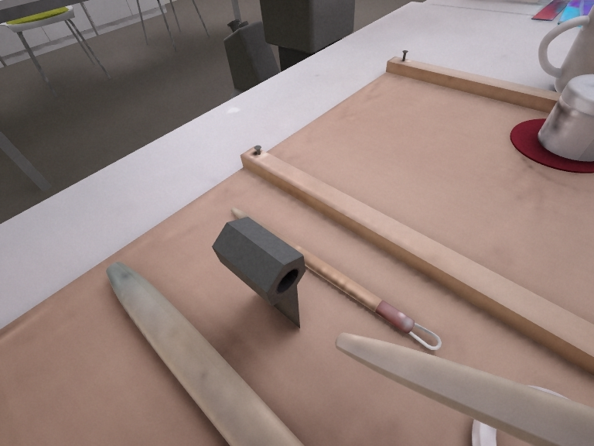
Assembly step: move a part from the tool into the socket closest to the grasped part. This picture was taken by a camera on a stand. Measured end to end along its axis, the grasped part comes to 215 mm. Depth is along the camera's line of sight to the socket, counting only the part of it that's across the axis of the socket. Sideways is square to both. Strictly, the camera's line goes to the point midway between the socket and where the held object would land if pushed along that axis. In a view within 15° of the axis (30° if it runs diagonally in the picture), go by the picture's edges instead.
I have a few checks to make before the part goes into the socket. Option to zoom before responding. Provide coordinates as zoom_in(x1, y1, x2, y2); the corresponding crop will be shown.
zoom_in(210, 176, 480, 446)
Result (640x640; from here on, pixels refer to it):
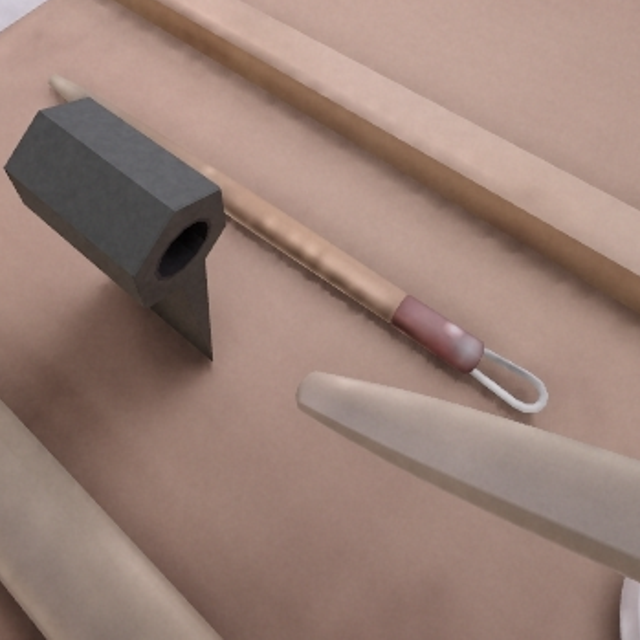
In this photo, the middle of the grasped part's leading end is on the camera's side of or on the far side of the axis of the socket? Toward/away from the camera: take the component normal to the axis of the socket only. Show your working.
Leading end at (303, 389), socket at (184, 248)
Gap along the axis ≈ 35.4 mm
Pushed straight in, it lands at (159, 272)
Its miss has a component of 5.6 px towards the camera
Scale that way ≈ 2.05 px/mm
Offset = 5.6 / 2.05 = 2.7 mm
=> Camera's side
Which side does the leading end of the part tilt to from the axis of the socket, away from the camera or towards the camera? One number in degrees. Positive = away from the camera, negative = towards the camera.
18
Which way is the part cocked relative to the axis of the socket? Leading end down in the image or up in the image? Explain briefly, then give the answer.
Leading end at (303, 389)
30 mm back along its center line: (477, 456)
If it were straight, that would be at (460, 517)
The difference has a component of 58.3 px up in the image
At about 6.81 px/mm, that's 58.3 / 6.81 = 8.6 mm
Its back end leans asin(8.6 / 30) = 17° that way, so its leading end points down in the image
=> Down
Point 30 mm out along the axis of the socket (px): (302, 340)
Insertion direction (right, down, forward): [-0.74, -0.47, 0.48]
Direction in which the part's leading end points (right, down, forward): [-0.77, -0.08, 0.64]
